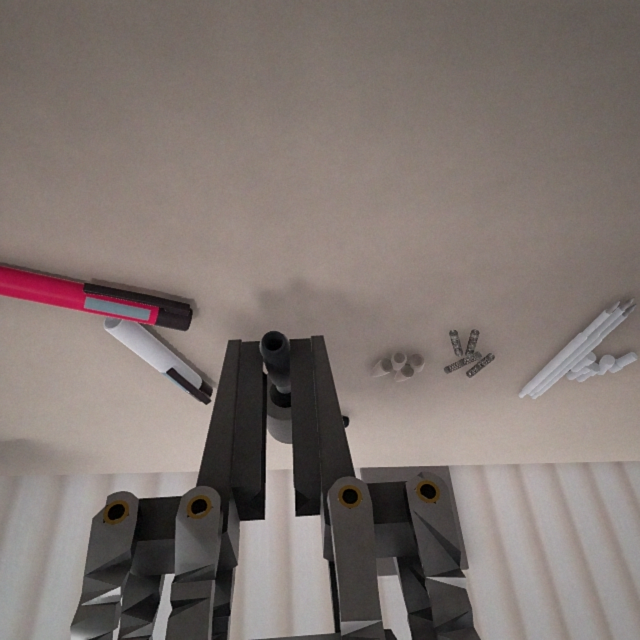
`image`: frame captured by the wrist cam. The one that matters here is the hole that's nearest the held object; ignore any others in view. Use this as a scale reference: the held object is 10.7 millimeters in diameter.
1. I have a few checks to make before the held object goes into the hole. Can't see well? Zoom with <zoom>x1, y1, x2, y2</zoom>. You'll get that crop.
<zoom>220, 300, 370, 450</zoom>
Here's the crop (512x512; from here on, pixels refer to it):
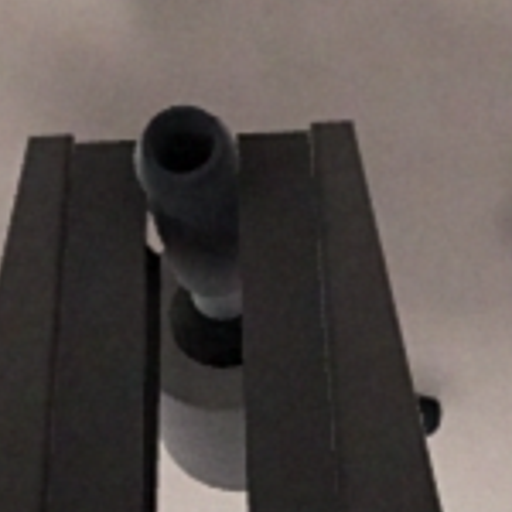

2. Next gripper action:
Tilt the held object's back end 9° further from the camera, pivoting on its leading end. Shift the held object 7 mm further from the camera. Then push it straight in.
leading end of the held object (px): (223, 288)
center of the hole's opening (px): (225, 314)
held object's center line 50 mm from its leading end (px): (183, 145)
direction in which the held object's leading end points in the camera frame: [0.01, 0.41, 0.91]
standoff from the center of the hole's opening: 22 mm
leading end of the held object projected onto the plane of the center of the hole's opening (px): (238, 356)
